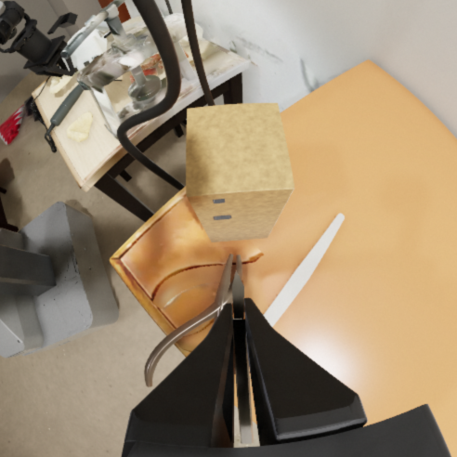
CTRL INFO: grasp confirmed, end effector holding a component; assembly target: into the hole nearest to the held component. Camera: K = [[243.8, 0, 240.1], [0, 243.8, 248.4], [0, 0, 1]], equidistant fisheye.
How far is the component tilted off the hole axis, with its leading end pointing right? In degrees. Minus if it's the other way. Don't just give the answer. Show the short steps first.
Leading end at (236, 270)
50 mm back along its center line: (242, 367)
If it were straight, that would be at (244, 368)
The difference has a component of 2.5 px left
At about 1.99 px/mm, that's 2.5 / 1.99 = 1.3 mm
Its back end leans asin(1.3 / 50) = 1° that way, so its leading end points right
Final answer: 1
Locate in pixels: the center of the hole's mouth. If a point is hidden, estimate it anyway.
(222, 217)
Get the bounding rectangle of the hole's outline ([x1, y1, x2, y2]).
[214, 215, 230, 219]
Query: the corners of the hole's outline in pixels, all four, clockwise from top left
(214, 216), (230, 215), (230, 218), (215, 219)
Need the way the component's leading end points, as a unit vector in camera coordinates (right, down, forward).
[-0.06, -0.99, 0.14]
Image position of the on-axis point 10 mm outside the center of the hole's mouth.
(223, 236)
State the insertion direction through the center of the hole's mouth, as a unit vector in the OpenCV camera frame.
[-0.08, -0.98, 0.17]
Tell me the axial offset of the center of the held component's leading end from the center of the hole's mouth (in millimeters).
27.4 mm
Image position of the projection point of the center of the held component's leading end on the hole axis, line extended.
(226, 270)
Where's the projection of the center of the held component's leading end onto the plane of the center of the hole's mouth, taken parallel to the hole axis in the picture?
(231, 217)
